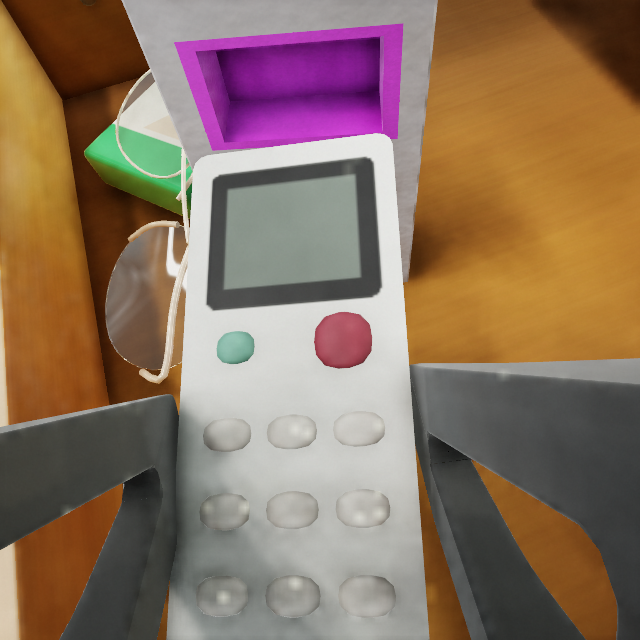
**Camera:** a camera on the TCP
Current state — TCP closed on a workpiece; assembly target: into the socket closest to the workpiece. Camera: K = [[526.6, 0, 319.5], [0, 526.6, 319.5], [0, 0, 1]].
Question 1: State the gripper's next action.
Swing the workpiece's back end 2.4° left and 9.5° toward the camera, pivoting on its leading end. Turn it 4.6° clockwise, as seen from its back end. Move the workpiece 2.1 mm left and 4.6 mm away from the camera. Then slide it straight in.

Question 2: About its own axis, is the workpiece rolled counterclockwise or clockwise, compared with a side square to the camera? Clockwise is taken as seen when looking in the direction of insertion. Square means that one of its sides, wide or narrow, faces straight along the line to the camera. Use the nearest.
counterclockwise

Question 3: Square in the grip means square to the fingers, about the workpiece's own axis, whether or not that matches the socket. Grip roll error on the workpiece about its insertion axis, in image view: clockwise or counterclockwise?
counterclockwise
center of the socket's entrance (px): (296, 94)
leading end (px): (301, 178)
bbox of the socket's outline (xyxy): [195, 36, 384, 142]

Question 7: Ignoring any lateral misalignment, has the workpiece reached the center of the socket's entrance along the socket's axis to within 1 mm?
no
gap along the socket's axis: 32.8 mm
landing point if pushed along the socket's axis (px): (304, 79)
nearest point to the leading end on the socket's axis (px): (291, 192)
